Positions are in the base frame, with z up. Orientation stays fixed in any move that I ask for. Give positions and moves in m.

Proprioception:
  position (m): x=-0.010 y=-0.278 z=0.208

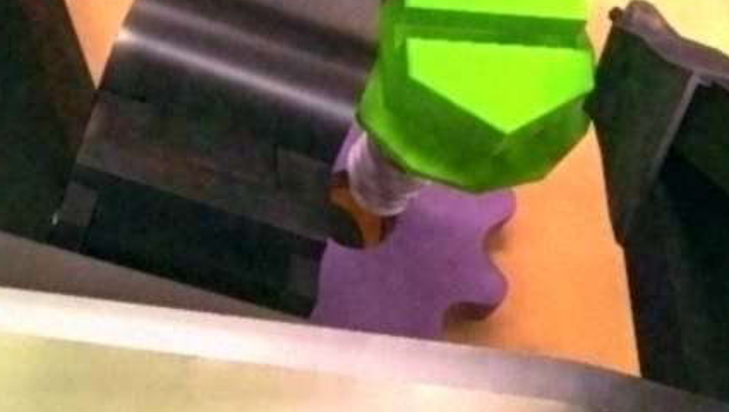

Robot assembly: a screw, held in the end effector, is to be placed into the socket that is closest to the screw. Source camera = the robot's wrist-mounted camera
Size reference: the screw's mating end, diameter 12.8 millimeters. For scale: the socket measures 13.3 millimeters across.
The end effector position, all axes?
x=-0.010 y=-0.278 z=0.208
